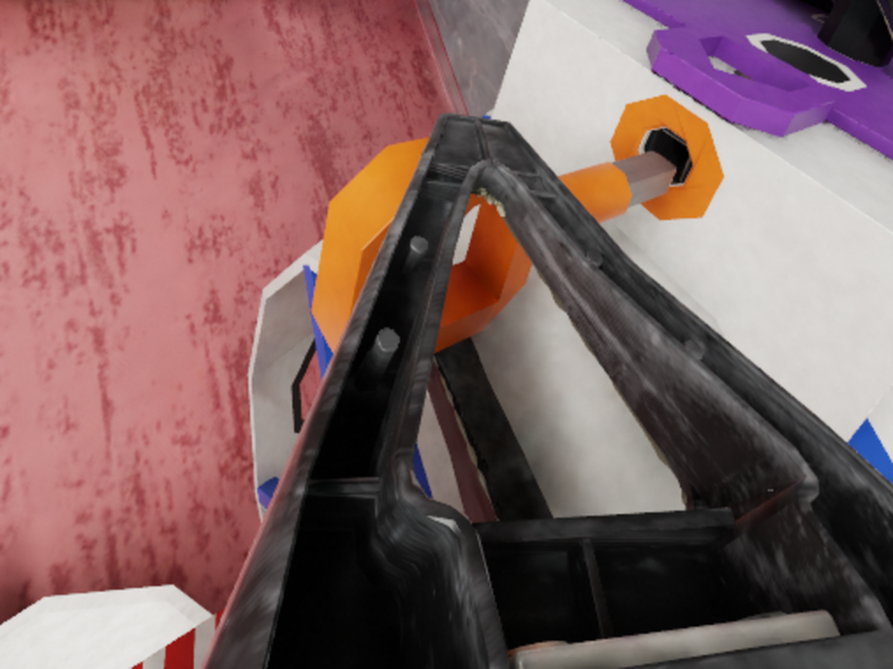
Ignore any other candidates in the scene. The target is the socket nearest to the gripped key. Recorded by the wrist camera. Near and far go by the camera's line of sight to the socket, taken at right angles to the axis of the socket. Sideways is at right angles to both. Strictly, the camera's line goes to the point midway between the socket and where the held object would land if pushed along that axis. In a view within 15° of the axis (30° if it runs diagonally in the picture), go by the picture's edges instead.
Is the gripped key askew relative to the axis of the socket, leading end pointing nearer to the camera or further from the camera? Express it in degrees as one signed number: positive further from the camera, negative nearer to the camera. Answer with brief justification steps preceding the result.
If it were straight, the gripped key would be seen about 37° from end-on
It's seen about 37° from end-on
Its tail end leans 37 - 37 = 0°
=> 0

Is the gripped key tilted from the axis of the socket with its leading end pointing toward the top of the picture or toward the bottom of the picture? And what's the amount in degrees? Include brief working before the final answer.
Leading end at [665, 169]
50 mm back along its center line: [522, 218]
If it were straight, that would be at [525, 219]
The difference has a component of 1.6 px toward the top of the picture
At about 5.14 px/mm, that's 1.6 / 5.14 = 0.3 mm
Its tail end leans asin(0.3 / 50) = 0° that way
=> 0°

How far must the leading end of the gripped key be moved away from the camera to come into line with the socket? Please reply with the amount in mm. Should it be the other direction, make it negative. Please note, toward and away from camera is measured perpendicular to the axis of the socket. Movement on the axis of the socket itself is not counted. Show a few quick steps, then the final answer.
Leading end at [665, 169], socket at [662, 157]
Gap along the axis ≈ 4.5 mm
Pushed straight in, it lands at [674, 166]
Its miss has a component of 8.2 px nearer to the camera
Scale that way ≈ 3.13 px/mm
Offset = 8.2 / 3.13 = 2.6 mm
=> 2.6

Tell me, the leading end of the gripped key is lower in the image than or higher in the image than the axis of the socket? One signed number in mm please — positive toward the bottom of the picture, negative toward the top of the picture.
3.0

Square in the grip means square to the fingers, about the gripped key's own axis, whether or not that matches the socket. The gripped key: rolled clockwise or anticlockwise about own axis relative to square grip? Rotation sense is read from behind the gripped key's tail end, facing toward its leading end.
Anticlockwise
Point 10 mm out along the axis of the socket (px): [640, 165]
